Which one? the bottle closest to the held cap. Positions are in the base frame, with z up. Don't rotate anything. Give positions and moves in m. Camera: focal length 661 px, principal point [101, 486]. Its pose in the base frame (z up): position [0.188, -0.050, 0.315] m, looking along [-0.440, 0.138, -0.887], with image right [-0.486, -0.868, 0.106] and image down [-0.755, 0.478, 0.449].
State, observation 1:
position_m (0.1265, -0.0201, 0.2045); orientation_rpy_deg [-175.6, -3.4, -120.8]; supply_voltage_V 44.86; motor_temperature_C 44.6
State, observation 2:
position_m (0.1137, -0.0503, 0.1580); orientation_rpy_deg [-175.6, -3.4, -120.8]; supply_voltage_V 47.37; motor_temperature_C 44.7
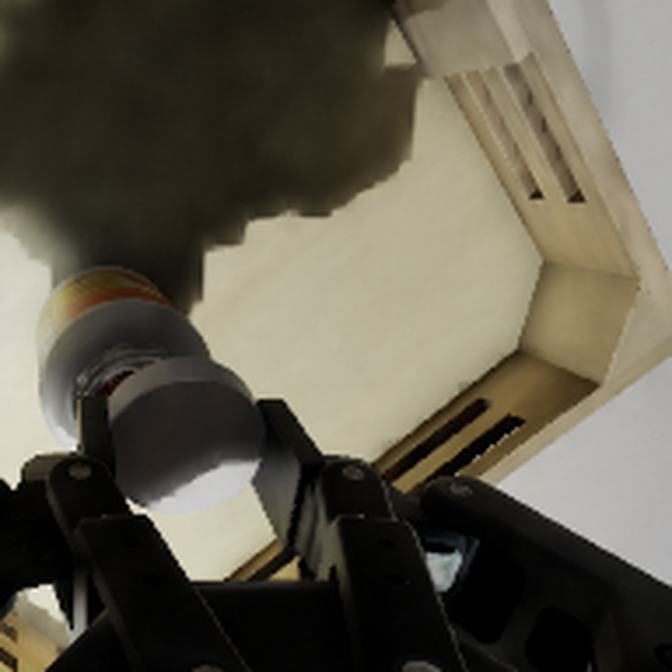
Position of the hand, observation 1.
(0.1265, -0.0201, 0.2045)
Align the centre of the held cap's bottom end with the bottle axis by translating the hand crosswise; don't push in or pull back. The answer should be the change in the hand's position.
(-0.0008, 0.0079, 0.0000)
